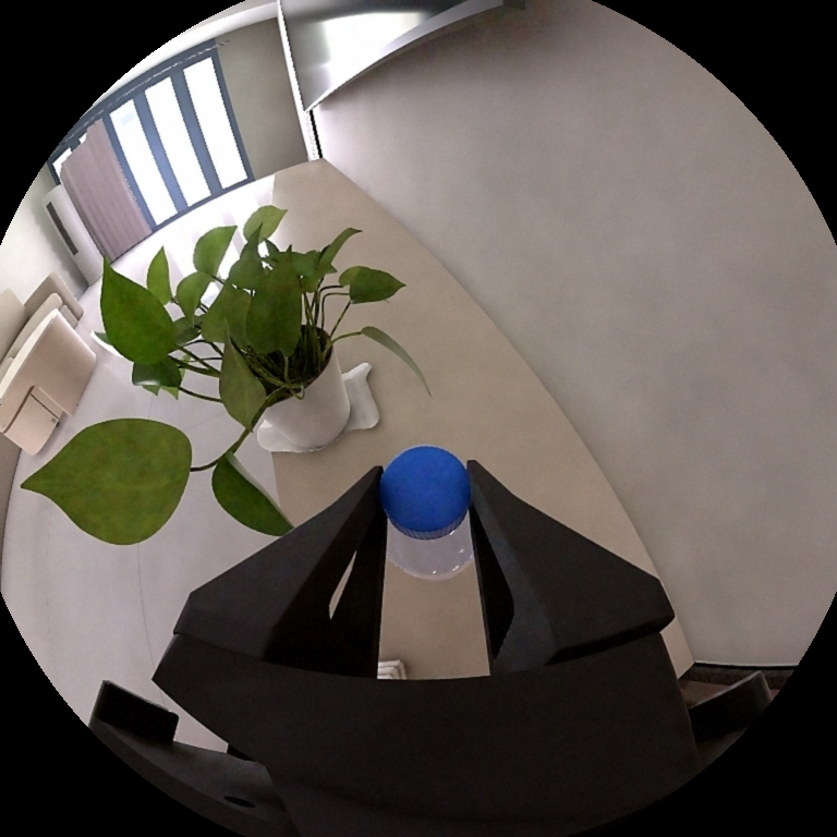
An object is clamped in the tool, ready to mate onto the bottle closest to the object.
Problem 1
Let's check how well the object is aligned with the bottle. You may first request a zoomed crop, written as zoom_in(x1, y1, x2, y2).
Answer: zoom_in(320, 400, 530, 610)
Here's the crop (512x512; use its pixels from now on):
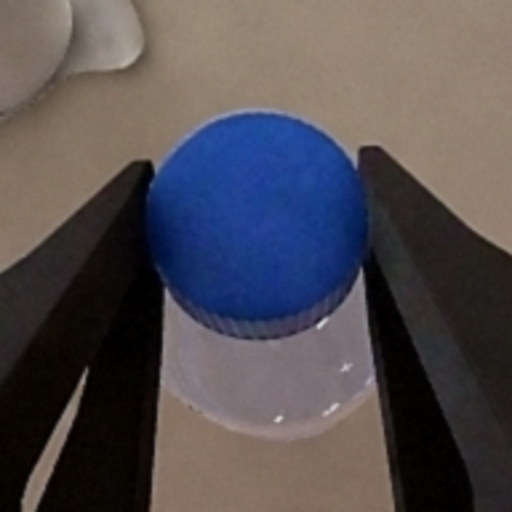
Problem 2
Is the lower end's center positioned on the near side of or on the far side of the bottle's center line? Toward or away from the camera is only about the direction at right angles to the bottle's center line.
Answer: Near side
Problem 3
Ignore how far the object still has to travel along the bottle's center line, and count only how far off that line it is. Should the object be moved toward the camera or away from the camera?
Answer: away from the camera
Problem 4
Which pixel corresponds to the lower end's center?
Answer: (260, 238)
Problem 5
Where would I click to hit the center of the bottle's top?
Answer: (251, 182)
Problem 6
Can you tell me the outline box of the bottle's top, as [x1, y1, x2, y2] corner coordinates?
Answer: [168, 108, 336, 263]
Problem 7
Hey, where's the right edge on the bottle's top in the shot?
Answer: (335, 166)
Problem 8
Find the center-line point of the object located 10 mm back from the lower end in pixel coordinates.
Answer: (256, 216)
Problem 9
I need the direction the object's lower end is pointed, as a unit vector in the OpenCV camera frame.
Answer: [0.07, 0.52, 0.85]
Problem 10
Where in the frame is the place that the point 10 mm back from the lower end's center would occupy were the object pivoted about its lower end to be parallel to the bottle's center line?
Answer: (255, 215)
